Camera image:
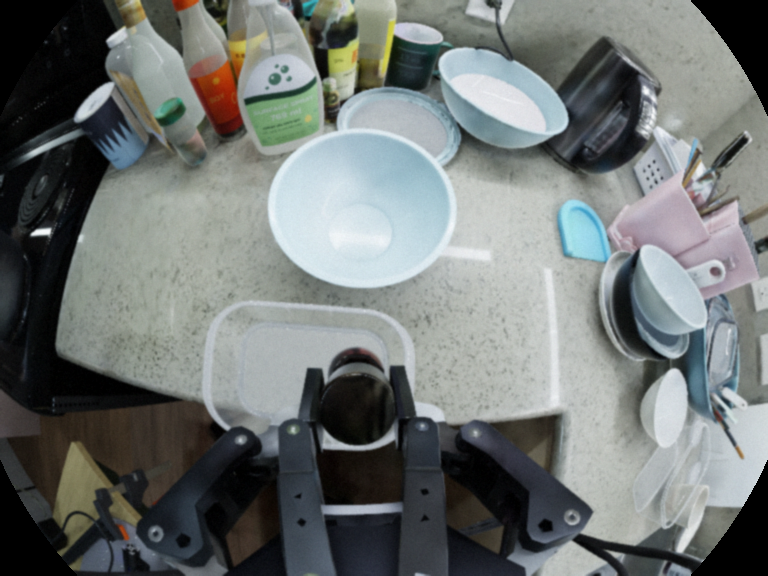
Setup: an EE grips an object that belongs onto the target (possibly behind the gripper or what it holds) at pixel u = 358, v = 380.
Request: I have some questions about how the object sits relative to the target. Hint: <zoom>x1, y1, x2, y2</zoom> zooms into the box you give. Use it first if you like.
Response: <zoom>270, 310, 430, 470</zoom>
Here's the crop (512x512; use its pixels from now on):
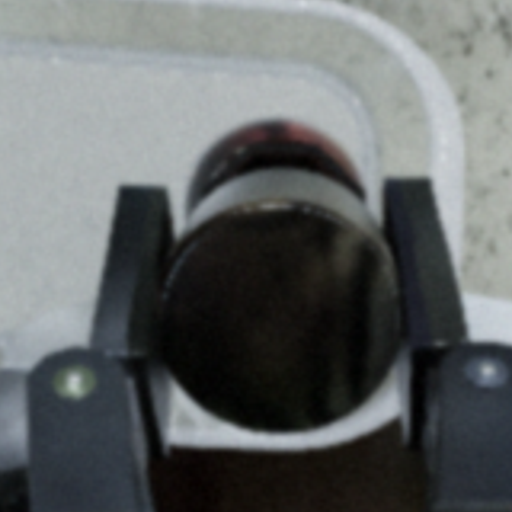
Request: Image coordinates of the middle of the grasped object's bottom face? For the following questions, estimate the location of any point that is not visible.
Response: x=282, y=273
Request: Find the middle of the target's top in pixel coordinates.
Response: x=283, y=224
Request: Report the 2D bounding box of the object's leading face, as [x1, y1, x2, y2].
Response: [175, 168, 389, 371]
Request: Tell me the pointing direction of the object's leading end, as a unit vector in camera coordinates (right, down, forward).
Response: [-0.07, 0.09, 0.99]
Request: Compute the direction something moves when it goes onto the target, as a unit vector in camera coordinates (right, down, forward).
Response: [-0.11, 0.27, 0.96]
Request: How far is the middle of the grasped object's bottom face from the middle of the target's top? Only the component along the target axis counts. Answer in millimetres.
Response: Unclear when looking along the axis: probably 0 to 9 mm. A side view would settle it.
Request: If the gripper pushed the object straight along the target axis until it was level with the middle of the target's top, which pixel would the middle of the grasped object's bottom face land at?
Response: x=281, y=269
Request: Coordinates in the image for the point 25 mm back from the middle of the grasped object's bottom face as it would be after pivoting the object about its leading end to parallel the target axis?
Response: x=286, y=292
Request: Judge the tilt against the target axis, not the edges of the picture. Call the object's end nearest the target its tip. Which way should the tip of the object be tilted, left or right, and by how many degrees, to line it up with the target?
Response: Left, 2 degrees
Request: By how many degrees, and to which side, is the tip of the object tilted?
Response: 2° to the right
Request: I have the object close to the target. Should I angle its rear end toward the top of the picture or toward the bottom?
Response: Top
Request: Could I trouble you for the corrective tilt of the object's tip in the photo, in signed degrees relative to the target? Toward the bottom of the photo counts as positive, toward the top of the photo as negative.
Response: +10°
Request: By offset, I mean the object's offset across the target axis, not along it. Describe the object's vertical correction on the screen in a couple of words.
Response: Move it up
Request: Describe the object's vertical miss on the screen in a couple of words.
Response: Too far down
